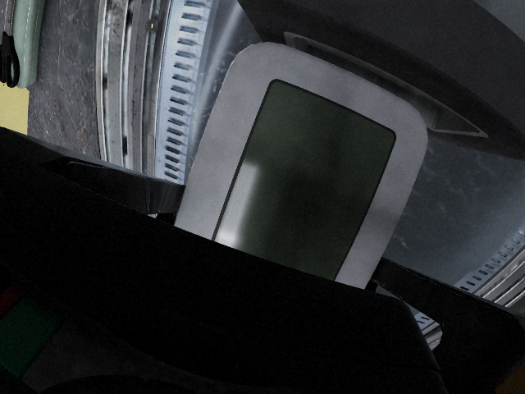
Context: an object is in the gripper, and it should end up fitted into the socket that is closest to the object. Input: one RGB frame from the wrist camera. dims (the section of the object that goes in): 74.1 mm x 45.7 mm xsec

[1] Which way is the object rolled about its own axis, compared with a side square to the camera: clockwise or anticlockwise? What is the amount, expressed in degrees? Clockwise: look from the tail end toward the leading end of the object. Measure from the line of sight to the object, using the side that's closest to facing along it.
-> 9° clockwise

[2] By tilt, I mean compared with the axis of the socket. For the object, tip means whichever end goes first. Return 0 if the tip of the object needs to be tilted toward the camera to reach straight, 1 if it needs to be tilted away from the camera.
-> 0

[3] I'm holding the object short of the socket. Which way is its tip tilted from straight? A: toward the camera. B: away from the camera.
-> B

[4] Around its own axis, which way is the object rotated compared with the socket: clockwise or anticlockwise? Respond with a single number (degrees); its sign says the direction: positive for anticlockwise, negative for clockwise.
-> -7

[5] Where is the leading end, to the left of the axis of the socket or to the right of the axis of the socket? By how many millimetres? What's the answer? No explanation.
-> 18.5 mm left

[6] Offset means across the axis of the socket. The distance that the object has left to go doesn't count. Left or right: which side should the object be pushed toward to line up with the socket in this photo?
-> right

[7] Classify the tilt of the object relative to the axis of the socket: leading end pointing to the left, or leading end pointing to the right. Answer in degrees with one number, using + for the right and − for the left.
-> -2

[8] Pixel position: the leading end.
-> (334, 84)

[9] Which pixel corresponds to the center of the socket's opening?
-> (381, 89)

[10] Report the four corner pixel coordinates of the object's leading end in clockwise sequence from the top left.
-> (265, 35), (424, 109), (376, 119), (265, 71)

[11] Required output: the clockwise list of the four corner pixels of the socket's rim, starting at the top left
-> (292, 34), (483, 133), (431, 128), (298, 65)

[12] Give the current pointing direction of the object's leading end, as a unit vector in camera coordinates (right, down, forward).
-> [0.36, -0.92, -0.18]

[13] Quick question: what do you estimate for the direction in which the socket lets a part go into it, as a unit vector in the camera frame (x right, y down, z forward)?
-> [0.36, -0.88, -0.31]

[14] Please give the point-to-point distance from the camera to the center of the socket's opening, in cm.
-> 11.4 cm

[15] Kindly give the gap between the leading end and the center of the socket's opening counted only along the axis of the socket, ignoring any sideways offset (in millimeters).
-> 6.1

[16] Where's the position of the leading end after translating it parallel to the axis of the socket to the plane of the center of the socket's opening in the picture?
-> (339, 71)

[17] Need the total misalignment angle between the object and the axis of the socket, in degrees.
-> 8
